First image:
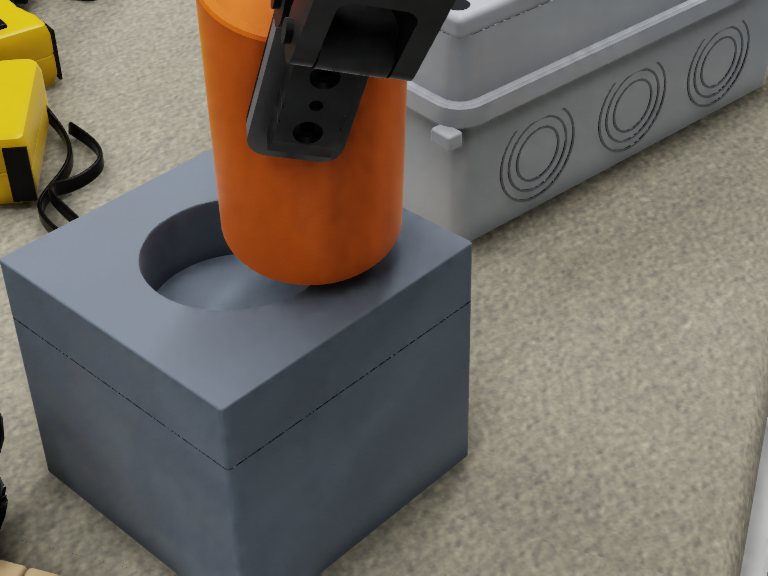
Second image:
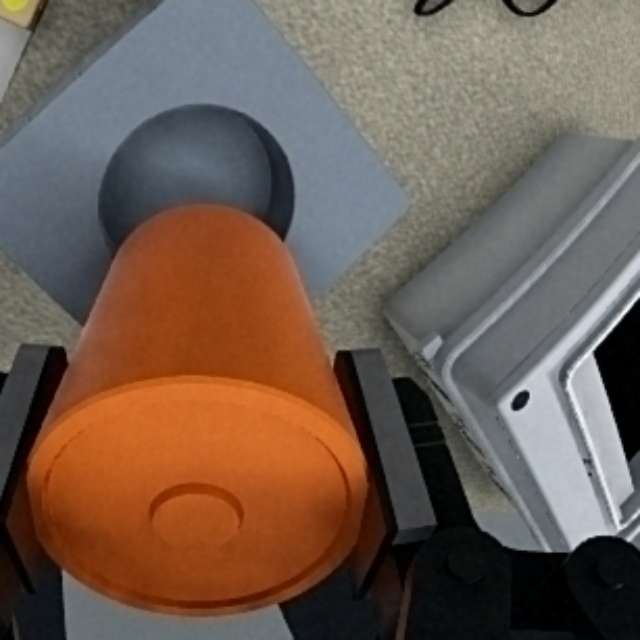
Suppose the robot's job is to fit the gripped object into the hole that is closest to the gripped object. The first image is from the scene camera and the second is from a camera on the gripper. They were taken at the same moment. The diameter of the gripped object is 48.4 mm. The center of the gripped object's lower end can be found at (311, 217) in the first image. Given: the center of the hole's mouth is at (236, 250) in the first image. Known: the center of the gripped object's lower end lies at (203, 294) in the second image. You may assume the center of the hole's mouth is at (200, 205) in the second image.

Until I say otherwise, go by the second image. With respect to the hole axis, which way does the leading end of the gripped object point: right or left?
right
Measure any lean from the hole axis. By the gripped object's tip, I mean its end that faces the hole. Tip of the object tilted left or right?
Right
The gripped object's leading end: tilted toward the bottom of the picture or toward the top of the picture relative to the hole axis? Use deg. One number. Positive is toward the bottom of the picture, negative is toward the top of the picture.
-0.7
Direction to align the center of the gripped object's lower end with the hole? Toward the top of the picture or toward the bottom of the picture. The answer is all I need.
up
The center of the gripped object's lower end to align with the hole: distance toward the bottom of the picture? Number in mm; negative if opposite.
-21.0
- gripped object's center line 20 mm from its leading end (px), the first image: (309, 164)
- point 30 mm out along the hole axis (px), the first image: (226, 156)
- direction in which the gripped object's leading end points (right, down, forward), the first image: [-0.01, 0.64, 0.77]
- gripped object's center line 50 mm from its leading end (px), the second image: (200, 403)
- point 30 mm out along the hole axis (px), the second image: (230, 239)
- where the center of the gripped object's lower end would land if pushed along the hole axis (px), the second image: (195, 280)
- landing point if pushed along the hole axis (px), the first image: (313, 247)
